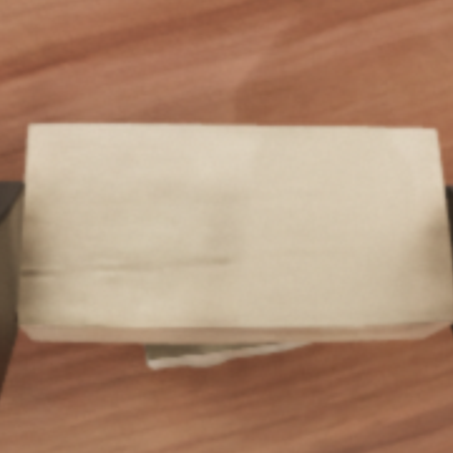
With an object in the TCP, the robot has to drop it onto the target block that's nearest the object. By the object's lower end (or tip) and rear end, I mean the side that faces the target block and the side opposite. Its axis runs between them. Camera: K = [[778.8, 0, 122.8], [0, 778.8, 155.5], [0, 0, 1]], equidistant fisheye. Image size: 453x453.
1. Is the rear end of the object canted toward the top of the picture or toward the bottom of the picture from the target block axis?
up
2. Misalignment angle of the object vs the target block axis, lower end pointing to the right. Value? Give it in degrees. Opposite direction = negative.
0
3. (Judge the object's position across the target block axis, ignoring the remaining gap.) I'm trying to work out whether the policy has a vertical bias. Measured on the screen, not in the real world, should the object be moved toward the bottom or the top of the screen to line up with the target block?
Bottom
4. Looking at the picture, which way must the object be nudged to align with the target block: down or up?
Down
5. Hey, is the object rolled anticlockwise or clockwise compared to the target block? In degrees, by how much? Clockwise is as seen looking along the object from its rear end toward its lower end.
clockwise, 8°
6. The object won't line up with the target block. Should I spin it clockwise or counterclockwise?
Spin it 8° counterclockwise.
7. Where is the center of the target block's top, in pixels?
(231, 256)
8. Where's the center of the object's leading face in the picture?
(232, 249)
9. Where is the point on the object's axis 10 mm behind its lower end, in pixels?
(239, 231)
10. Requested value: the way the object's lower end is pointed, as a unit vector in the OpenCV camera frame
[0.03, 0.37, 0.93]
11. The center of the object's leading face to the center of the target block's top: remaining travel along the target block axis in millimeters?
Unclear when looking along the axis: probably 0 to 9 mm. A side view would settle it.
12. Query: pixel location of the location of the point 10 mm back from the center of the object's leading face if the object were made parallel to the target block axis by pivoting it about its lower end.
(239, 236)
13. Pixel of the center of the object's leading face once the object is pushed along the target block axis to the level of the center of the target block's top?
(231, 251)
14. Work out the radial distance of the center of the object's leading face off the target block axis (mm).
0.7 mm
